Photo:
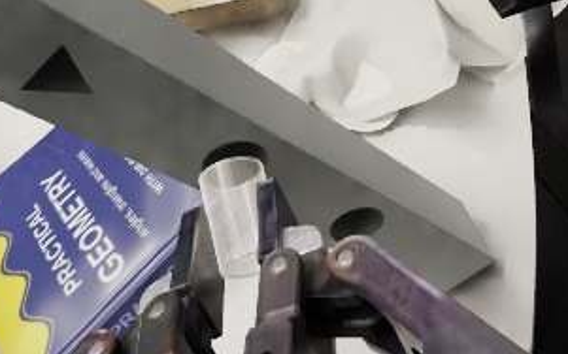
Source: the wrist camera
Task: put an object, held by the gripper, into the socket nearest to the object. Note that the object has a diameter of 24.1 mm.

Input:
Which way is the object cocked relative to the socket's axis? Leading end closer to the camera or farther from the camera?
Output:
Closer

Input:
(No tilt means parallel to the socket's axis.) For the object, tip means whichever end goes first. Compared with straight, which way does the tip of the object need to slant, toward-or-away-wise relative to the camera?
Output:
Away from the camera

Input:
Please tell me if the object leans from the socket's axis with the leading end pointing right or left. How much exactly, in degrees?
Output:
Left, 1°

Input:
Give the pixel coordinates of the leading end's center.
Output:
[231, 173]

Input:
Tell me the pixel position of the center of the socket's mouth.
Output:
[235, 164]

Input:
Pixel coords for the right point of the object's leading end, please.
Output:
[262, 165]

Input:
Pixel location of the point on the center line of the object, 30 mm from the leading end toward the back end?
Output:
[249, 254]

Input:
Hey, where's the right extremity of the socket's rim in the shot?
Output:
[268, 156]

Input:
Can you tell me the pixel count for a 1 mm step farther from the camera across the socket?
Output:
1.7

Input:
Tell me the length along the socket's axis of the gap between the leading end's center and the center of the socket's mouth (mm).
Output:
3.4 mm

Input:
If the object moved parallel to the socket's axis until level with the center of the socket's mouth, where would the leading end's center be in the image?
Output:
[229, 166]
